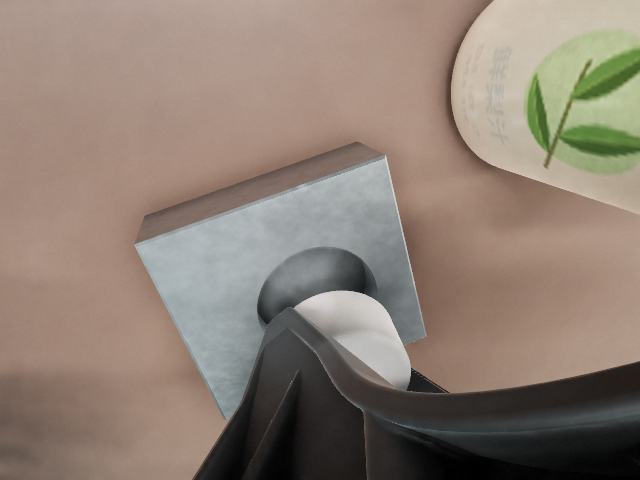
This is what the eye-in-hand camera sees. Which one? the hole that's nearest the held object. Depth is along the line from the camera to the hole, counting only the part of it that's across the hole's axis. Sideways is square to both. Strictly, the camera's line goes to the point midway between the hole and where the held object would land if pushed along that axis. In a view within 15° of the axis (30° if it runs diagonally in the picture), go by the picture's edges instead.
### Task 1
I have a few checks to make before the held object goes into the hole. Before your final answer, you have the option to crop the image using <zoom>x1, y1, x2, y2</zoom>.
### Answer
<zoom>180, 120, 470, 410</zoom>
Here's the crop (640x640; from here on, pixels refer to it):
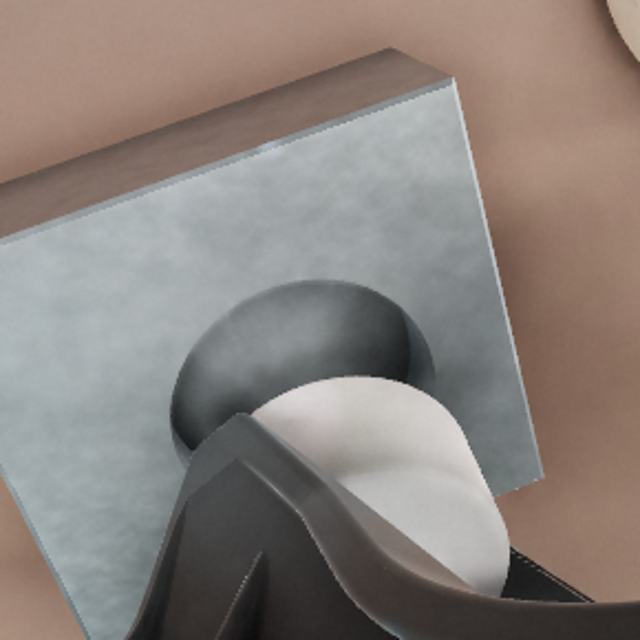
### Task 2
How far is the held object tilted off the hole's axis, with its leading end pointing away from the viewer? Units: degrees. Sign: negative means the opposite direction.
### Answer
-4
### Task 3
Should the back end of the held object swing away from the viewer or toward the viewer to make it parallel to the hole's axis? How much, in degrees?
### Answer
toward, 4 degrees
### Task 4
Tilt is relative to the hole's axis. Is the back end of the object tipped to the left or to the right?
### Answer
left
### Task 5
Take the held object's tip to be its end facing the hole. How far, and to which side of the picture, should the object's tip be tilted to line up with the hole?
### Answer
7° to the left
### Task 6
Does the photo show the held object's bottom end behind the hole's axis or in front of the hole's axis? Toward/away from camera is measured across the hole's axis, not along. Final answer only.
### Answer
behind
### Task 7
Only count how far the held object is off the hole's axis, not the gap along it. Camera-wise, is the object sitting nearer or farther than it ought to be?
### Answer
farther
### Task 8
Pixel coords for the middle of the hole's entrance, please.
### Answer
(307, 406)
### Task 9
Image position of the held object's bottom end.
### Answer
(340, 486)
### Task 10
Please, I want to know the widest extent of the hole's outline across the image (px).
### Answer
274 px
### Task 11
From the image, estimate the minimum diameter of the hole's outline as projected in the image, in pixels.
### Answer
232 px
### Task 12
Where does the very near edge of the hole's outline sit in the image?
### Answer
(252, 295)
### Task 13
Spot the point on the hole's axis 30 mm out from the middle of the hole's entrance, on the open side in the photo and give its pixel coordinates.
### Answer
(366, 523)
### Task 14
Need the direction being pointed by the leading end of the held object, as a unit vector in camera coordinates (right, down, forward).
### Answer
[-0.16, -0.46, 0.87]
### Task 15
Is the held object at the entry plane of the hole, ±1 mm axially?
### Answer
no
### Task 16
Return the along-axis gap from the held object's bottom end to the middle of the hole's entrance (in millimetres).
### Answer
8.6 mm
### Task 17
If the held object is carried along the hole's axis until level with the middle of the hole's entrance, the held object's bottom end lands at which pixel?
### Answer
(325, 455)
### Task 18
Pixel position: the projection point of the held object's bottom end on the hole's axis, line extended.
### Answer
(321, 435)
